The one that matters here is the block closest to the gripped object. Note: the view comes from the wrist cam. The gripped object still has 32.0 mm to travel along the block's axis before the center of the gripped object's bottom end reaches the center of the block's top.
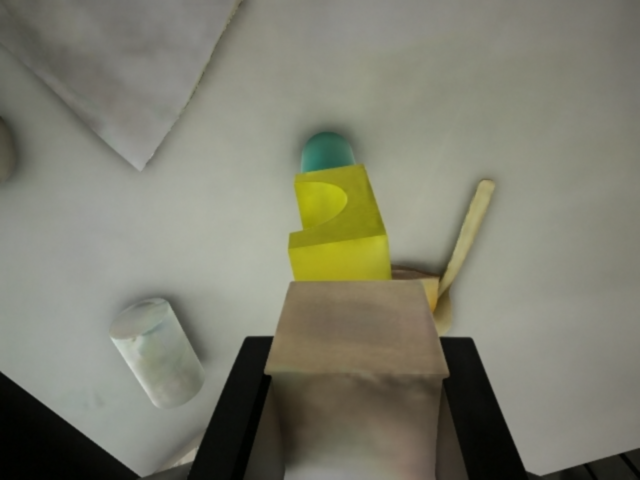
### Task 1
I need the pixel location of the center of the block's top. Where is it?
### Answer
(343, 282)
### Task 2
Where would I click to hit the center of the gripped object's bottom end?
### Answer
(356, 333)
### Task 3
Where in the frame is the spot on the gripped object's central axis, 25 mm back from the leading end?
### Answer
(356, 423)
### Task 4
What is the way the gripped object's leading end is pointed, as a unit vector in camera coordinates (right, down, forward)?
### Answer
[0.08, -0.41, 0.91]
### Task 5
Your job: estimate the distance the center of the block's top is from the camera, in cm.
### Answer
12.7 cm
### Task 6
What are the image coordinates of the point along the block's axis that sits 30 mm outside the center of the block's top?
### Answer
(352, 356)
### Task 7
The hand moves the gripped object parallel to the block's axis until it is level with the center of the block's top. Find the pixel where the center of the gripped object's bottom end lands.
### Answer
(346, 257)
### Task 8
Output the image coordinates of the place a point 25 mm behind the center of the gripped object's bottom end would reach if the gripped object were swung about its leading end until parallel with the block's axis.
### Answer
(369, 433)
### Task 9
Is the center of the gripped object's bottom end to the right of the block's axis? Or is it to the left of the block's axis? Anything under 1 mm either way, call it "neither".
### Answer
right
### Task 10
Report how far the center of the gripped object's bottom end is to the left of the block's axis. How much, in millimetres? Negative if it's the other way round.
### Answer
-1.6
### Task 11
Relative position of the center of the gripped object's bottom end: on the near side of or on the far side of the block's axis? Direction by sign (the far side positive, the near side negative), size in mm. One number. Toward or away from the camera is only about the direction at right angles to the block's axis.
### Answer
-9.0
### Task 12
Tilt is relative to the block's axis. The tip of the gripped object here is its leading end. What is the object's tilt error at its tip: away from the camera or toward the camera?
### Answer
The tip is off by 6° away from the camera.
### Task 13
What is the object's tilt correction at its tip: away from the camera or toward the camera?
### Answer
The tip needs 6° toward the camera.
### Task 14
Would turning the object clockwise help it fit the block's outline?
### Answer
No.
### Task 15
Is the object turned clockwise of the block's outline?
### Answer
Yes.
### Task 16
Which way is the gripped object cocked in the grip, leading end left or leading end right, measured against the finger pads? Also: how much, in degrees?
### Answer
left, 1 degree
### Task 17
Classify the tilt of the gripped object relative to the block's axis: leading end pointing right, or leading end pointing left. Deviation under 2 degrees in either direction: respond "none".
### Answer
right
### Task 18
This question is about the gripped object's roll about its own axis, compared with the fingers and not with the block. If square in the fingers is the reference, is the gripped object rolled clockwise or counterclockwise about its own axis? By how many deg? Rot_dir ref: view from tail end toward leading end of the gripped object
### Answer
0 degrees
